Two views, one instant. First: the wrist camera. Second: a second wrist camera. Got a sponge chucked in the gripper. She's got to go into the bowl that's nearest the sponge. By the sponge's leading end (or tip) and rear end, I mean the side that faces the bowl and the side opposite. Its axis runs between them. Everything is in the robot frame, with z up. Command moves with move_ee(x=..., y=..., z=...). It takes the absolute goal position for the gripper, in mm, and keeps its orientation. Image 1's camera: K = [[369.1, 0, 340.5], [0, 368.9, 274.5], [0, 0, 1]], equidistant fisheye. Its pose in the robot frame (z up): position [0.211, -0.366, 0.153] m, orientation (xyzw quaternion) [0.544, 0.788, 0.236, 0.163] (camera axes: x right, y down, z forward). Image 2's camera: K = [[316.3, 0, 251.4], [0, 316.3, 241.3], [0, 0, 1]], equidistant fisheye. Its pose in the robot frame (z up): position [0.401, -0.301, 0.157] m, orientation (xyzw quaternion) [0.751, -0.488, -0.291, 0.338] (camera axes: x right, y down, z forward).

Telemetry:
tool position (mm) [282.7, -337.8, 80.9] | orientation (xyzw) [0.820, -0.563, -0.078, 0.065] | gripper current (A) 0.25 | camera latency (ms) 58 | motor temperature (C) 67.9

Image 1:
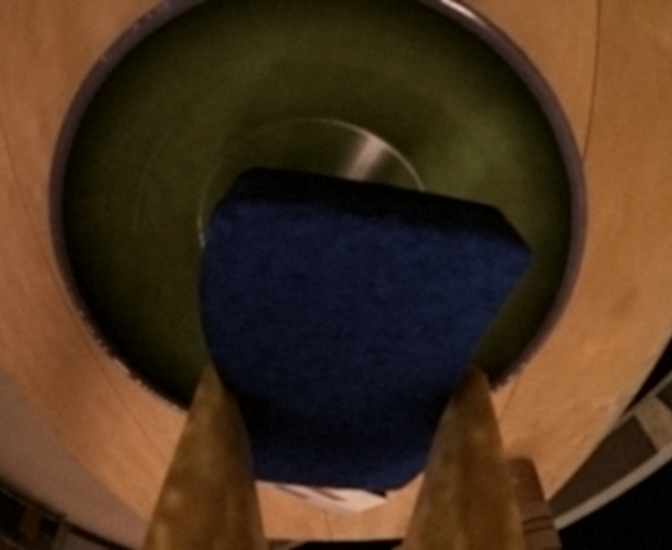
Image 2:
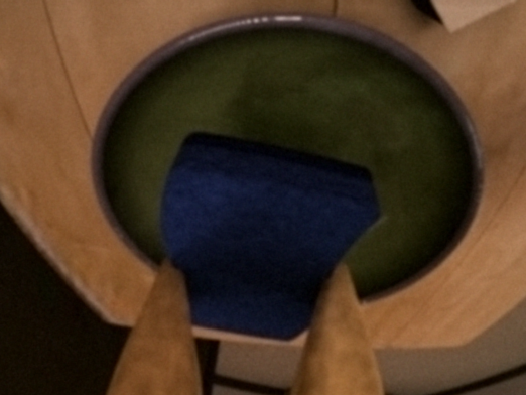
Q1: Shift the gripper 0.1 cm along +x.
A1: move_ee(x=283.7, y=-337.8, z=80.9)
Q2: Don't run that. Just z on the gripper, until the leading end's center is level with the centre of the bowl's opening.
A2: move_ee(x=282.7, y=-337.8, z=61.5)
